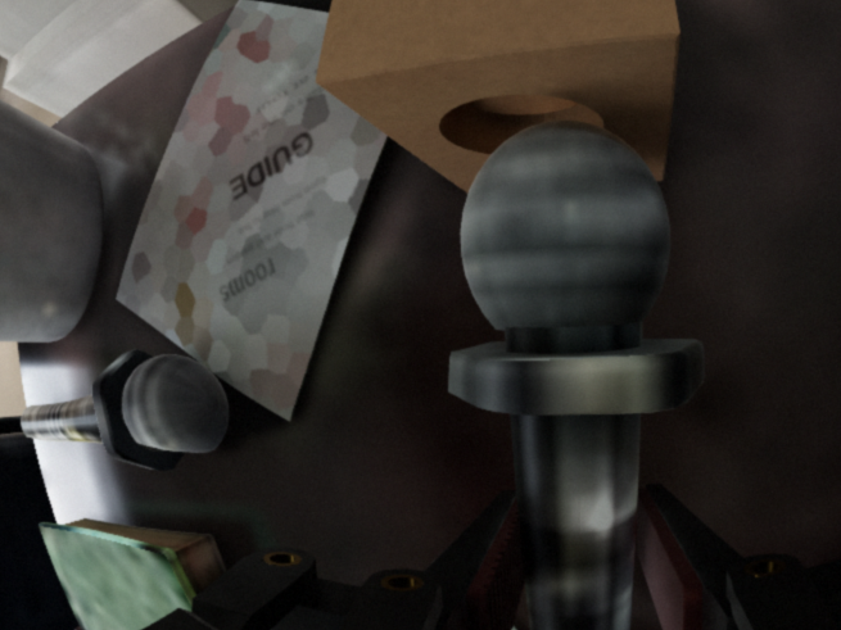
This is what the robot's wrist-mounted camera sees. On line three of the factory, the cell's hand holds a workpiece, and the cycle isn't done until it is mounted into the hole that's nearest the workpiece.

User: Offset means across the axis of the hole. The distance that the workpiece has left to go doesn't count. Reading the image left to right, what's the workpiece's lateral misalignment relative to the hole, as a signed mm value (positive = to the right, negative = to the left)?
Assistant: +11.9 mm
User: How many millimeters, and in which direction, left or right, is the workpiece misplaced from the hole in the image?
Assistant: 11.9 mm, right
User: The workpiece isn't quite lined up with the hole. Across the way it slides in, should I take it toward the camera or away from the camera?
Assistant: away
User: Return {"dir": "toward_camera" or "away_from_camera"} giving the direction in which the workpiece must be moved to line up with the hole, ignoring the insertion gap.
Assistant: {"dir": "away_from_camera"}
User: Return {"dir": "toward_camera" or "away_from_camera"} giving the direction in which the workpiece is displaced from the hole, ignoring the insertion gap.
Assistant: {"dir": "toward_camera"}
